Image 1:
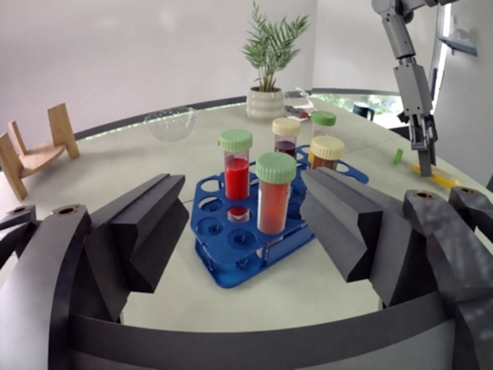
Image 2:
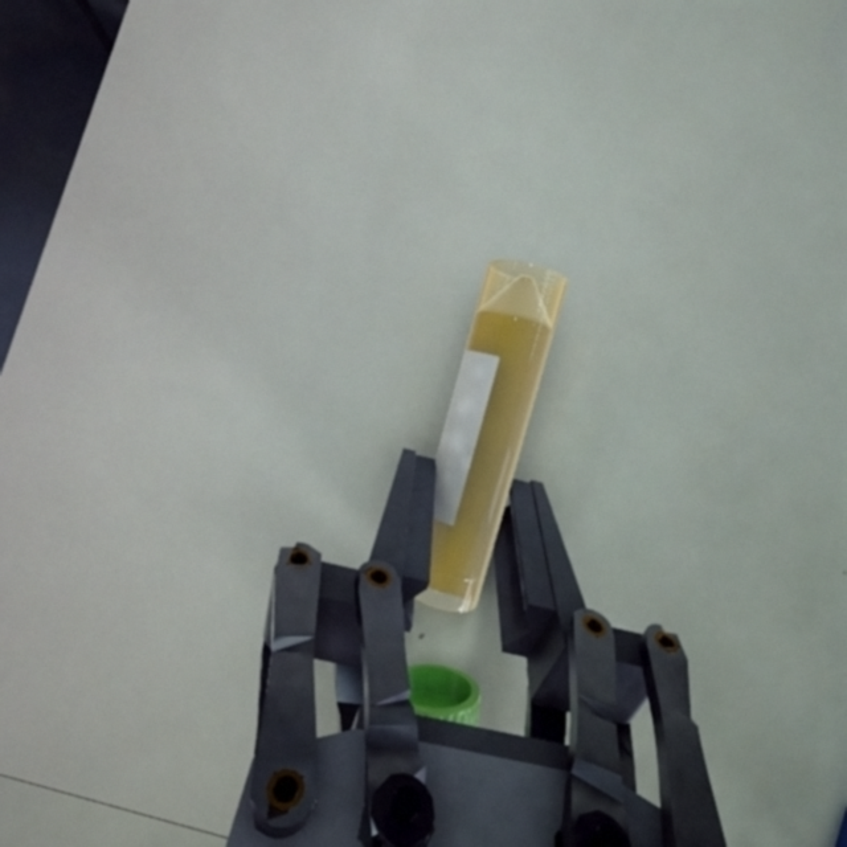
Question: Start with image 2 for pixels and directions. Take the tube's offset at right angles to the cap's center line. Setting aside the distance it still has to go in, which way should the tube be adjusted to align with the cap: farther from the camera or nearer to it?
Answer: Farther
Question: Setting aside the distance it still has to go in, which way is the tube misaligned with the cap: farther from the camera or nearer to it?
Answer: Nearer
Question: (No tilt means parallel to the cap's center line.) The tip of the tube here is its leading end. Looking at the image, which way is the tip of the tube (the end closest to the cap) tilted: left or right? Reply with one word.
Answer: left
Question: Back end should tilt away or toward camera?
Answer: away
